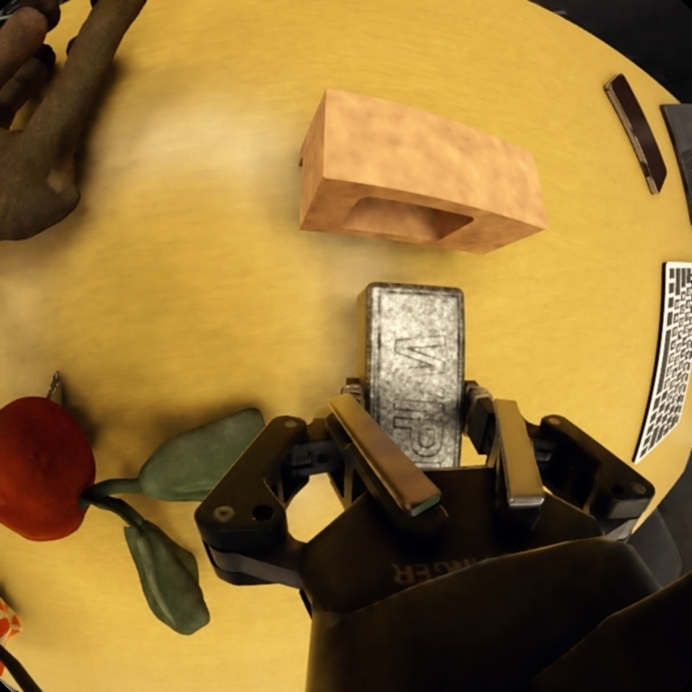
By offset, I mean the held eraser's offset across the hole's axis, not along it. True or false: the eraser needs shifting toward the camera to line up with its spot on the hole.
True
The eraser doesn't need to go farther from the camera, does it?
No, it doesn't.
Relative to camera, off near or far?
Far
